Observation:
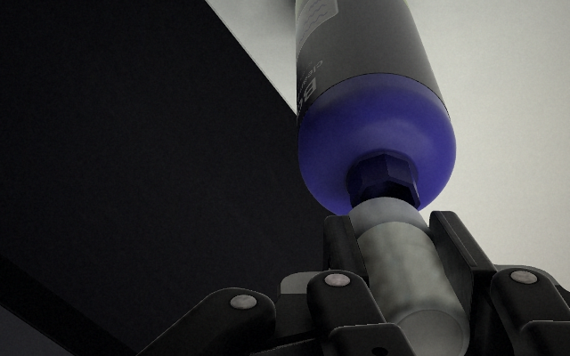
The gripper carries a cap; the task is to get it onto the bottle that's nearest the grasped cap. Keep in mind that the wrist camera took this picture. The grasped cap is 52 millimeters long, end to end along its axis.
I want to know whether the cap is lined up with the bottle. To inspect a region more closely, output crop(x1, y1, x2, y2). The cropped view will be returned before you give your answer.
crop(250, 76, 530, 356)
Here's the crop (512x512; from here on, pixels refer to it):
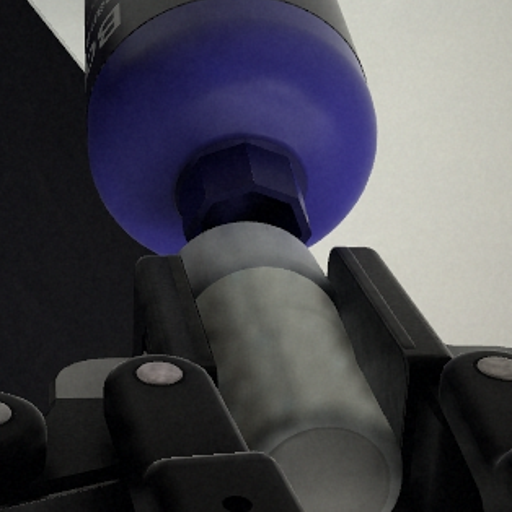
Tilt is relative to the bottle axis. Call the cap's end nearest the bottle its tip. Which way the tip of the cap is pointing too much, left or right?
It points too much to the left.
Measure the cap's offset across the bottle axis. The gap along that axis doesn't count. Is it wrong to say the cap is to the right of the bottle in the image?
Yes
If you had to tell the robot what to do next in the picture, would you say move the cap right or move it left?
I'd say move it right.
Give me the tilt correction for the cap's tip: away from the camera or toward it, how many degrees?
Toward the camera, 18°
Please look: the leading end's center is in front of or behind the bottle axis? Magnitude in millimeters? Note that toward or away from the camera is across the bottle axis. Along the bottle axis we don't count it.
3.5 mm behind
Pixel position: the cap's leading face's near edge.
(224, 222)
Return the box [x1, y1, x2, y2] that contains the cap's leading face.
[158, 220, 323, 372]
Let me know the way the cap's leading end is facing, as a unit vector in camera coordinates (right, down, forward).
[-0.03, -0.32, 0.95]
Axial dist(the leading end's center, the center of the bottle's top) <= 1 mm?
no
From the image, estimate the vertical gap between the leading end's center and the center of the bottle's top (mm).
10.5
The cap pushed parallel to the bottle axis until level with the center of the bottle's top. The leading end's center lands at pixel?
(233, 253)
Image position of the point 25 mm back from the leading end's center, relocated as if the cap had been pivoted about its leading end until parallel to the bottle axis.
(261, 424)
